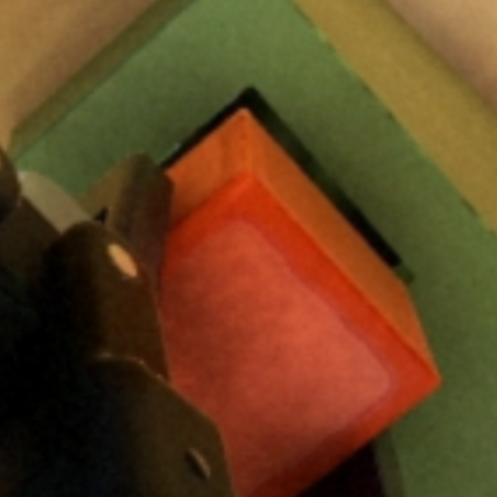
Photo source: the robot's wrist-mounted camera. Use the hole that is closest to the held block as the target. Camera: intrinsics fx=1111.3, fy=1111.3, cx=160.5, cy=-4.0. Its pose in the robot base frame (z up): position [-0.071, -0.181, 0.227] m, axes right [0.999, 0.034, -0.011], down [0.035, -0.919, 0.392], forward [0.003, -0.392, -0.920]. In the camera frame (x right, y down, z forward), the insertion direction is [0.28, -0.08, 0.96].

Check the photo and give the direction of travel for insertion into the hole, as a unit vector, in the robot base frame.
[0.28, -0.29, -0.91]

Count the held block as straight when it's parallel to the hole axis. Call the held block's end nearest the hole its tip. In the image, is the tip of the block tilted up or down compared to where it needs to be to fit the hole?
up

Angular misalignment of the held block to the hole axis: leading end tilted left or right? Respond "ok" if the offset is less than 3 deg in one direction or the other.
Left

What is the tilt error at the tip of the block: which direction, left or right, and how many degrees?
Left, 14°

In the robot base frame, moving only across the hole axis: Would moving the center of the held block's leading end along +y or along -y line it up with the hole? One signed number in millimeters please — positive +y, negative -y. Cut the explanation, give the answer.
-0.2

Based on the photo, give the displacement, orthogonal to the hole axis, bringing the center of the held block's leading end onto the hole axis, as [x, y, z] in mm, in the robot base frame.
[-0.5, -0.2, -0.1]

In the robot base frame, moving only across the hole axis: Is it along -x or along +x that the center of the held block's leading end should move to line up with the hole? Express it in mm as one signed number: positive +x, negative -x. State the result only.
-0.5

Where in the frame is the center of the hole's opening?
[239, 255]

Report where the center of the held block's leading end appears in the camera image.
[228, 275]

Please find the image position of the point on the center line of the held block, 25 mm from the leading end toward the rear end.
[233, 355]

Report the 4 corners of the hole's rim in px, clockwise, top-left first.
[74, 233], [250, 82], [419, 280], [228, 423]

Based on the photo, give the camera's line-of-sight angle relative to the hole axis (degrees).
21 deg

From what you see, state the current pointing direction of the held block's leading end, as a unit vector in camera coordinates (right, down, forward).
[0.04, -0.16, 0.99]

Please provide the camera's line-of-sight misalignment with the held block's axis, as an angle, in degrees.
23 deg

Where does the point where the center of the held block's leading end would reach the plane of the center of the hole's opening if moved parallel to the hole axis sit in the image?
[242, 255]
